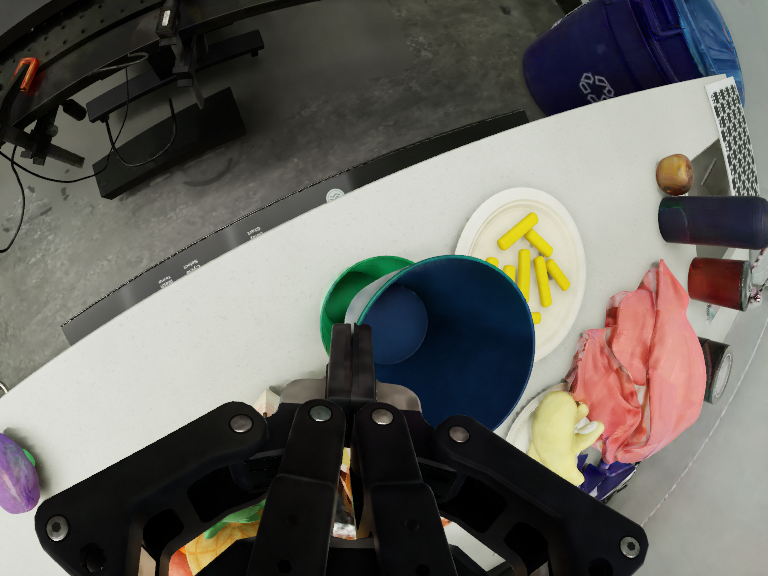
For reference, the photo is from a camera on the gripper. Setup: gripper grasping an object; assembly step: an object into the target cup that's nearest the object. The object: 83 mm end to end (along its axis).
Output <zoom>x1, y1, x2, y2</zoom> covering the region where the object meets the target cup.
<zoom>310, 190, 520, 400</zoom>
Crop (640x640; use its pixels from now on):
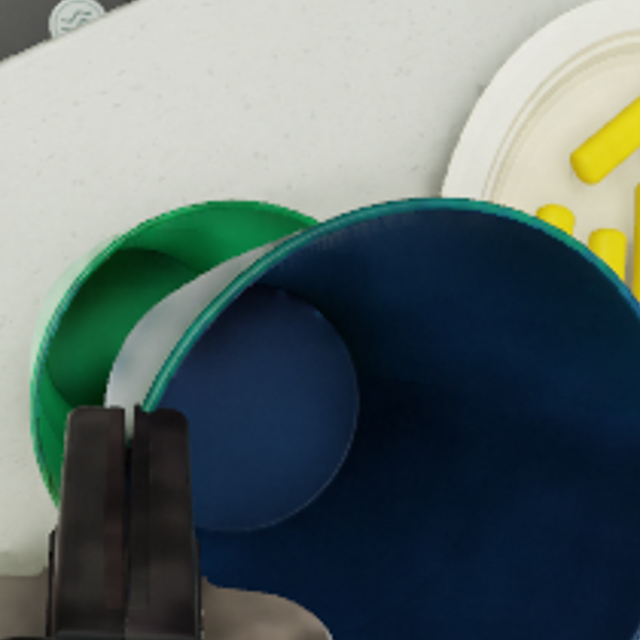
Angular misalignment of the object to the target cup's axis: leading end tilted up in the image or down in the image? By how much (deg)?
Down, 2°
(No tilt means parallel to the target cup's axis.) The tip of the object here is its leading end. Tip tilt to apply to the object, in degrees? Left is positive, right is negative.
+2°
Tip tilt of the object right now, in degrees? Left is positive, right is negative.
-2°
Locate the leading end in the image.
(237, 407)
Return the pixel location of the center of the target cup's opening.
(232, 403)
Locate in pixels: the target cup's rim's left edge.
(37, 417)
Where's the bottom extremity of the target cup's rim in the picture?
(232, 586)
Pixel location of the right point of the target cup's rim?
(406, 389)
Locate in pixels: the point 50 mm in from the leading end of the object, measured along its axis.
(335, 466)
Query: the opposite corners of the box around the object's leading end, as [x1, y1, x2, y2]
[104, 273, 361, 537]
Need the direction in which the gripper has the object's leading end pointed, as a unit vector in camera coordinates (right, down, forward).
[-0.28, -0.08, 0.96]
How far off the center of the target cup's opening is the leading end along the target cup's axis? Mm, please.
3.6 mm
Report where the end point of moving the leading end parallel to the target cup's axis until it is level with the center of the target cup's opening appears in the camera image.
(231, 403)
